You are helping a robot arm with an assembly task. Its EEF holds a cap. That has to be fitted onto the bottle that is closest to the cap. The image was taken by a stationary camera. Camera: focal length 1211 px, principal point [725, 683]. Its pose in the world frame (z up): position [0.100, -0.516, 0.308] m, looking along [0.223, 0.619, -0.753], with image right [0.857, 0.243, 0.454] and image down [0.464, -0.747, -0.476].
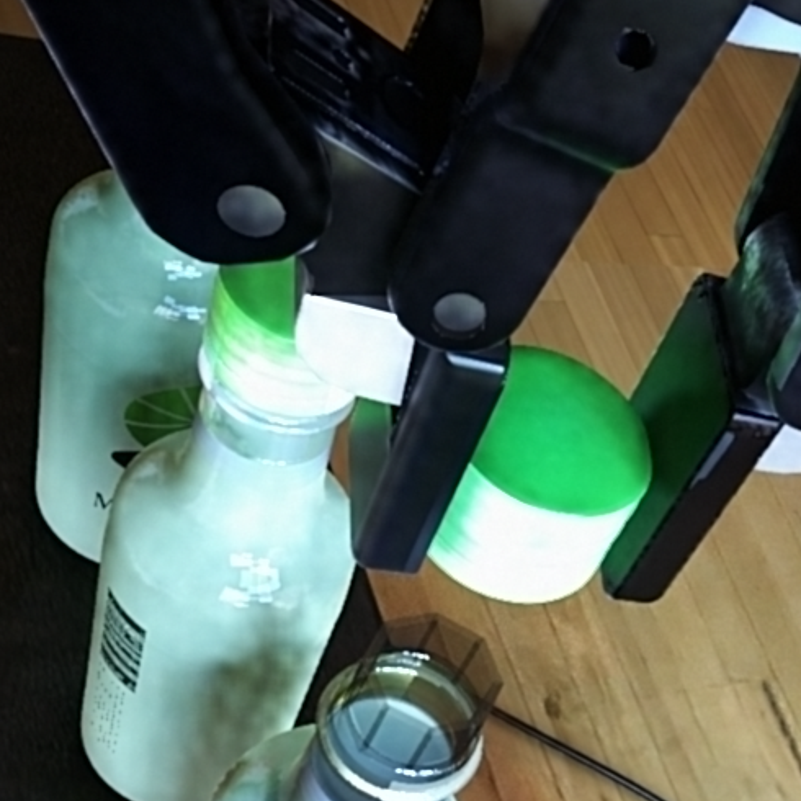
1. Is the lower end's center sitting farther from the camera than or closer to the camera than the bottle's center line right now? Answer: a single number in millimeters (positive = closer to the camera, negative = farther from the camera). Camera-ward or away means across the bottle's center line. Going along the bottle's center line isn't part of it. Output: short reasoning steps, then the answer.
Lower end at [505, 517], bottle at [434, 672]
Gap along the axis ≈ 31.9 mm
Pushed straight on, it lands at [436, 644]
Its miss has a component of 25.9 px farther from the camera
Scale that way ≈ 5.75 px/mm
Offset = 25.9 / 5.75 = 4.5 mm
Final answer: -4.5

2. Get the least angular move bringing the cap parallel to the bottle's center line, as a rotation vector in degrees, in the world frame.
[1, 0, 0]

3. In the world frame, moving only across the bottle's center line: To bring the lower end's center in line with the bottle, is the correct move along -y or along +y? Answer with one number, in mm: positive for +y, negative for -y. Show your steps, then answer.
Move right ≈ 1.6 mm, along [1.00, -0.01, 0.00]
Move farther from the camera ≈ -4.5 mm, along [0.01, 1.00, 0.00]
y: 1.6 × -0.01 + -4.5 × 1.0 = -4.5 mm
Final answer: -4.5

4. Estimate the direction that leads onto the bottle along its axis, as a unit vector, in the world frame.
[0.00, 0.00, -1.00]

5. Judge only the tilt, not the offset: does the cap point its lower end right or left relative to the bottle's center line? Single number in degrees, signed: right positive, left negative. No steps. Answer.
0

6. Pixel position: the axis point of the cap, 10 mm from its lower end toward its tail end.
[532, 468]

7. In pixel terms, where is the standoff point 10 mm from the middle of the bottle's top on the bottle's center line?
[453, 637]

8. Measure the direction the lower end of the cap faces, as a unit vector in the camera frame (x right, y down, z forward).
[-0.45, 0.49, 0.75]

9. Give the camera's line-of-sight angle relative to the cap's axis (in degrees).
42

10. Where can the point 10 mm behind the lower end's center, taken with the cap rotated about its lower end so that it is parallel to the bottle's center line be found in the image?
[532, 469]
